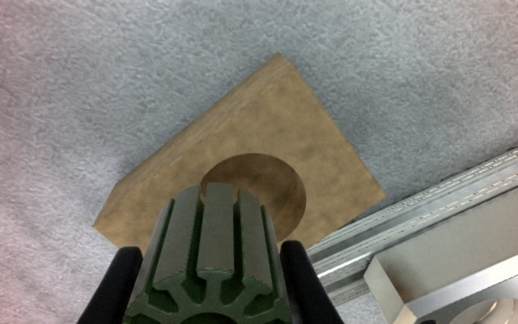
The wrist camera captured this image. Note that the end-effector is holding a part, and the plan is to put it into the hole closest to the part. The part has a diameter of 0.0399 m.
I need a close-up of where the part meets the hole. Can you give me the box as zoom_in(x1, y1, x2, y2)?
zoom_in(70, 14, 380, 324)
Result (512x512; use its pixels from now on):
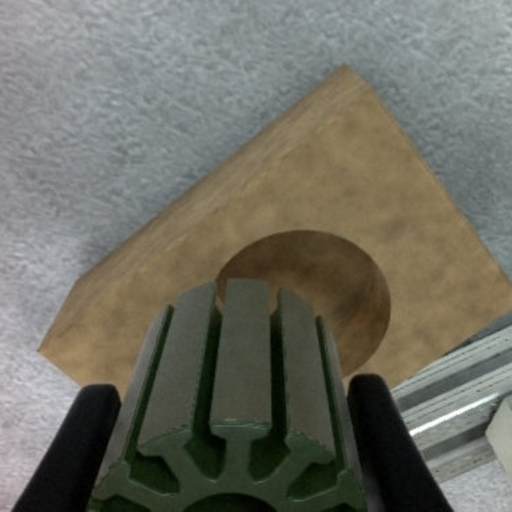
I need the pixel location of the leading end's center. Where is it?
(240, 364)
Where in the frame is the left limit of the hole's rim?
(206, 323)
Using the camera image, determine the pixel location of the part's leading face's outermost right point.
(337, 357)
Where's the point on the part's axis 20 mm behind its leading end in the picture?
(236, 429)
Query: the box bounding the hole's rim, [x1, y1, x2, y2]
[205, 229, 390, 390]
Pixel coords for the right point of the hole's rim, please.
(391, 307)
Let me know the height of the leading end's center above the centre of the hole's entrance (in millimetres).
20.6
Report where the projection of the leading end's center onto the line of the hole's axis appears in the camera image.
(308, 366)
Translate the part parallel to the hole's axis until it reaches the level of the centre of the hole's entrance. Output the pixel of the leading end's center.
(241, 313)
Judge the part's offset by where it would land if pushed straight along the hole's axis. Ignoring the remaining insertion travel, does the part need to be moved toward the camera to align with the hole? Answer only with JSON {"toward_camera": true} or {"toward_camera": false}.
{"toward_camera": false}
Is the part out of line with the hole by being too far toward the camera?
Yes
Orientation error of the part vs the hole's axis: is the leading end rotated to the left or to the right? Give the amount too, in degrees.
2° right
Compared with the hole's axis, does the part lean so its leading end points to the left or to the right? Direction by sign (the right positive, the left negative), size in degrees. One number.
2
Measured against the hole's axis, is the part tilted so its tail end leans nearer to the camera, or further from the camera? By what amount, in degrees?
1° nearer
